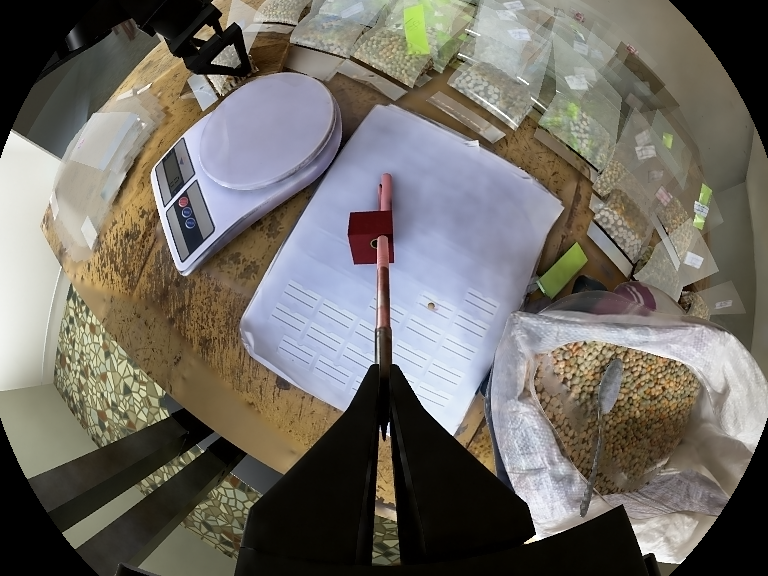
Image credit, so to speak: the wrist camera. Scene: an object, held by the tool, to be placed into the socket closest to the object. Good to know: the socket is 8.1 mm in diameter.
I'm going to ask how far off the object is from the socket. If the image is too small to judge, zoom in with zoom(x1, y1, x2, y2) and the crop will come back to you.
zoom(330, 200, 430, 300)
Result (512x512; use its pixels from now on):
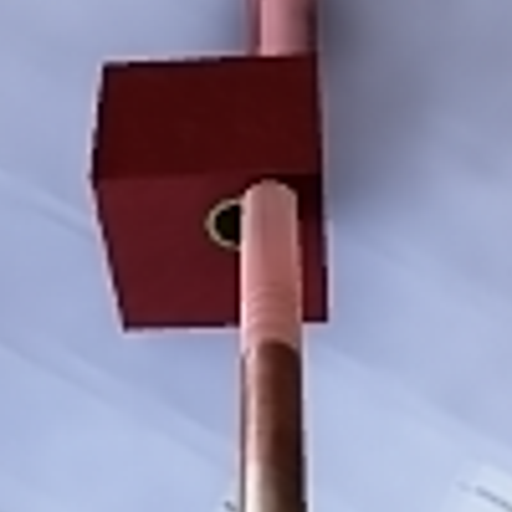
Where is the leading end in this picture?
(270, 198)
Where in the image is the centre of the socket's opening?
(244, 224)
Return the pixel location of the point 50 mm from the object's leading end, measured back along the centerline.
(271, 488)
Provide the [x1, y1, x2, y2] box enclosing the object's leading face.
[243, 176, 296, 219]
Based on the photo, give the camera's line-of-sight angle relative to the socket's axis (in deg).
47 degrees
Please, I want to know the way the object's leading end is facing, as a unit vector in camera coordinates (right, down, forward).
[-0.01, -0.71, 0.70]
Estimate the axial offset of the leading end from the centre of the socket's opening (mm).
1.4 mm
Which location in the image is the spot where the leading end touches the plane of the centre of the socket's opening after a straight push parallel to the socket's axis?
(270, 190)
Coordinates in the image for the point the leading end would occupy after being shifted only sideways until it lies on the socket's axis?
(244, 231)
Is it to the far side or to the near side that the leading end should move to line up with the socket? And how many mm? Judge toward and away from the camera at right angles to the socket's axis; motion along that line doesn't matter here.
far side, 6.4 mm
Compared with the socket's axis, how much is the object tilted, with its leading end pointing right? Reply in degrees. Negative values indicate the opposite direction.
0
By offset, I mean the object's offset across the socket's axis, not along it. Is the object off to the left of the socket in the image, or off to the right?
It's off to the right.
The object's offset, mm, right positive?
3.3 mm
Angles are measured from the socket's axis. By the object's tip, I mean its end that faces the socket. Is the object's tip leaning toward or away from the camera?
It's leaning away from the camera.
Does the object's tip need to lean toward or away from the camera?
It needs to lean toward the camera.
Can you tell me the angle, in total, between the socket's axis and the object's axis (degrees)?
11 degrees
